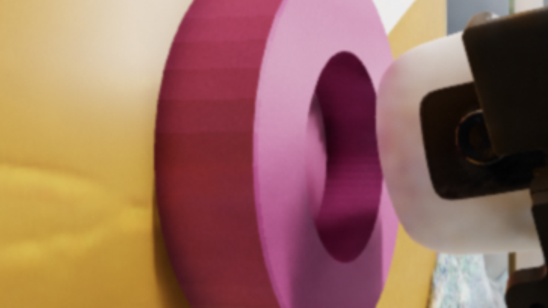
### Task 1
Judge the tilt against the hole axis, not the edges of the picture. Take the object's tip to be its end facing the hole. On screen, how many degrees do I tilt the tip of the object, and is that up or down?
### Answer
10°, up
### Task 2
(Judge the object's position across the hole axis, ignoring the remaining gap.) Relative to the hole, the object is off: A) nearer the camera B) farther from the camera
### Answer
A
